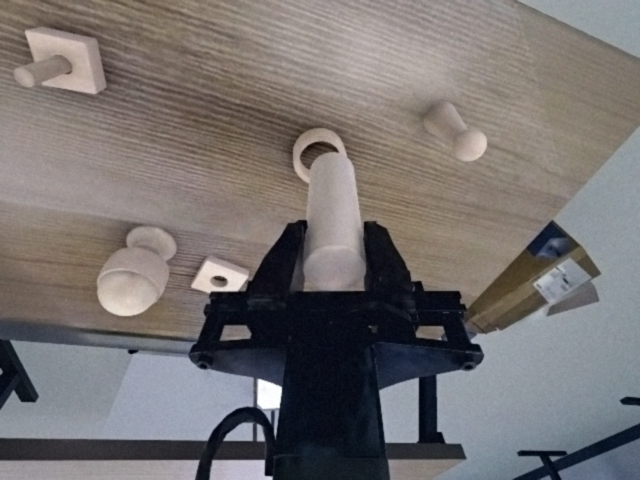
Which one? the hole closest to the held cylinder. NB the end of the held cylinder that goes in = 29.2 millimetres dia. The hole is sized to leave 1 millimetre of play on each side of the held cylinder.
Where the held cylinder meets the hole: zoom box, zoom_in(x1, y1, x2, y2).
zoom_in(220, 120, 450, 350)
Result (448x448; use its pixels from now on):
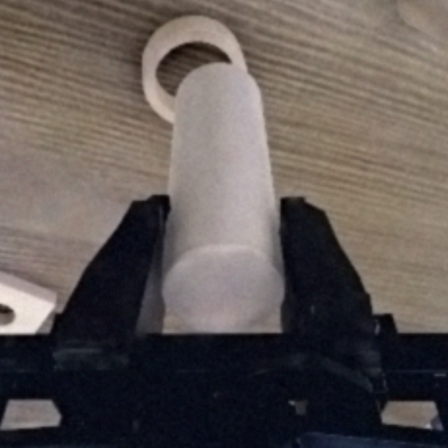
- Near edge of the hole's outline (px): [186, 42]
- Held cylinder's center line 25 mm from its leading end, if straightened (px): [227, 140]
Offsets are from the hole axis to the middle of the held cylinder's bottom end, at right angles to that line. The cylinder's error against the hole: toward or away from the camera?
Toward
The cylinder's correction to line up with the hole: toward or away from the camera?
Away
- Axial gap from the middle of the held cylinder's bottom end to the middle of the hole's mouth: 30 mm
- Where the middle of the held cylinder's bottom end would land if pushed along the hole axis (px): [209, 64]
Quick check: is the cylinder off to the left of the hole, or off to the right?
It's off to the right.
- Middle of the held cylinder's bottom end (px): [218, 102]
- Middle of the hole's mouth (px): [195, 81]
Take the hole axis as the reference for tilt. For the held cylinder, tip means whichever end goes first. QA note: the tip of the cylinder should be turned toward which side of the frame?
Left
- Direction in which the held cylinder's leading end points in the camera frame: [0.02, -0.66, 0.76]
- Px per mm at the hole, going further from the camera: 2.4
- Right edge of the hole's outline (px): [235, 72]
